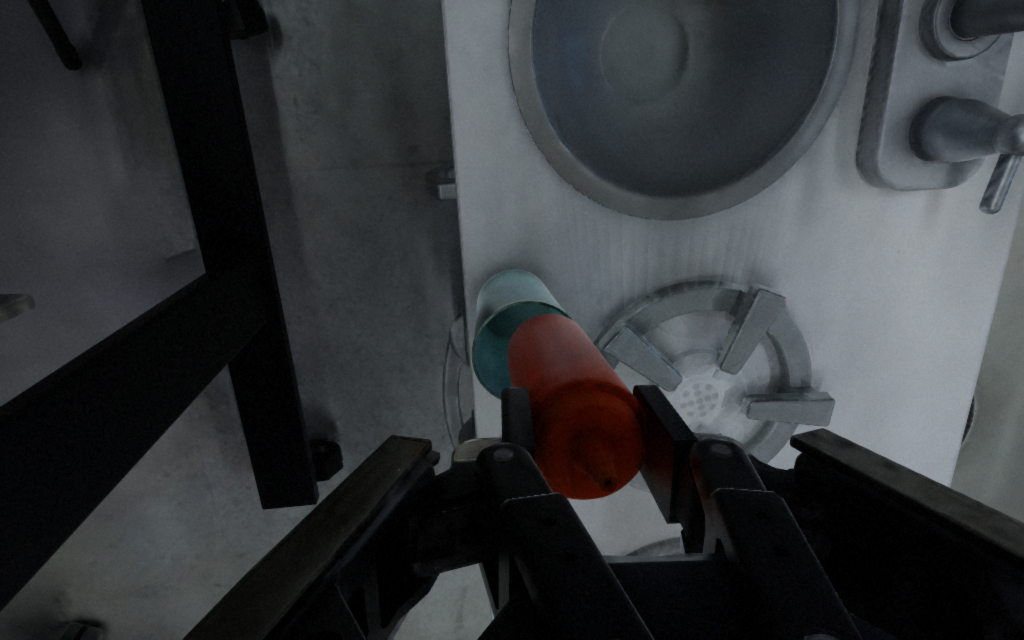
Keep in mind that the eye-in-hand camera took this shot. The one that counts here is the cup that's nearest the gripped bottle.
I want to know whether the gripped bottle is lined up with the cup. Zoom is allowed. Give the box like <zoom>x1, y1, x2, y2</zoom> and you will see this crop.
<zoom>290, 160, 750, 620</zoom>
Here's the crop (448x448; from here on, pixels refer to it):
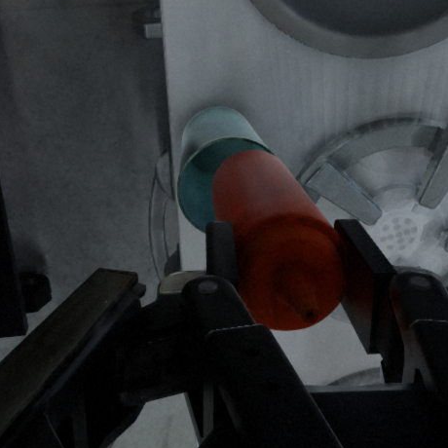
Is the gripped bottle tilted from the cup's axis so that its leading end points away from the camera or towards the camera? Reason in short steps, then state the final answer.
If it were straight, the gripped bottle would be seen about 25° from end-on
It's seen about 18° from end-on
Its rear end leans 25 - 18 = 7° towards the camera, so its leading end points away from the camera
Final answer: Away
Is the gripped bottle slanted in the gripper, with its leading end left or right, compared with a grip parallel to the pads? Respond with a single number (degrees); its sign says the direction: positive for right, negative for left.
-1
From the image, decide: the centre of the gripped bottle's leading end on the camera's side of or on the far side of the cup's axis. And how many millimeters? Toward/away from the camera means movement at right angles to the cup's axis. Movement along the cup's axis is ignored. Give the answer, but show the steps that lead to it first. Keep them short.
Leading end at (251, 188), cup at (231, 189)
Gap along the axis ≈ 5.6 mm
Pushed straight in, it lands at (249, 183)
Its miss has a component of 0.7 px towards the camera
Scale that way ≈ 2.12 px/mm
Offset = 0.7 / 2.12 = 0.3 mm
Final answer: 0.3 mm to the camera's side
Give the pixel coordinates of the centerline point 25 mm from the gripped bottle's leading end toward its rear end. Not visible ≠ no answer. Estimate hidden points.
(259, 207)
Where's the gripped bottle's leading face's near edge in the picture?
(239, 151)
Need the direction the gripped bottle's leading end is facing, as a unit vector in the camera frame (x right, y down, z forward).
[-0.06, -0.23, 0.97]
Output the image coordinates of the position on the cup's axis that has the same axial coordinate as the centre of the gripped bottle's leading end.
(233, 195)
